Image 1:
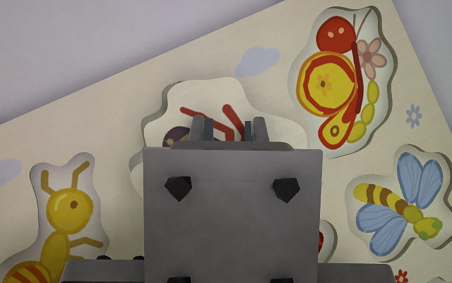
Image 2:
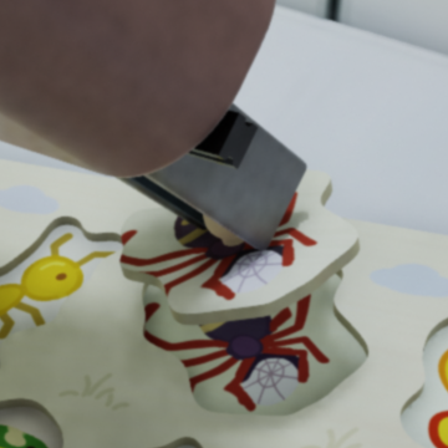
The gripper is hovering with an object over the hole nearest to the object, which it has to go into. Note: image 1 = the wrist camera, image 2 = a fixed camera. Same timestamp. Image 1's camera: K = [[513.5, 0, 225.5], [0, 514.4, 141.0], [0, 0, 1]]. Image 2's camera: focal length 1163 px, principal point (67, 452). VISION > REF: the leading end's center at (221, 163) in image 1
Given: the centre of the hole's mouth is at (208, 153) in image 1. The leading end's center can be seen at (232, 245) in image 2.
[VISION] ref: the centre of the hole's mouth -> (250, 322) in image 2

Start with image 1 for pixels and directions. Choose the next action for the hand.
Swing the object's back end 16° right, pivoting on its leading end. Move the object 2.5 mm right and 4.1 mm up in the image. Then slide it straight in.
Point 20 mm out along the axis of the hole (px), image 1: (220, 152)
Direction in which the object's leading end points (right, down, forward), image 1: [-0.01, 0.03, 1.00]
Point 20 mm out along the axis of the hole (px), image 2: (251, 269)
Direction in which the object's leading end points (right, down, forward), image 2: [0.29, 0.72, 0.63]
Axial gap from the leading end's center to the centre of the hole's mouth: 29.6 mm
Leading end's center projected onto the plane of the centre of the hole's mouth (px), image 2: (233, 326)
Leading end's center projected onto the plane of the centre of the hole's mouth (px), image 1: (202, 162)
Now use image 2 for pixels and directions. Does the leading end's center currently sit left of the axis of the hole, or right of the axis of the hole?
Left
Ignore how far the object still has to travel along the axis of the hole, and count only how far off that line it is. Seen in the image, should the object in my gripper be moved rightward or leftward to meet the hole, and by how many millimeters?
Rightward, 4.6 mm
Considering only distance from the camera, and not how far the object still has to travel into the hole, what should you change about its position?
Move it farther from the camera
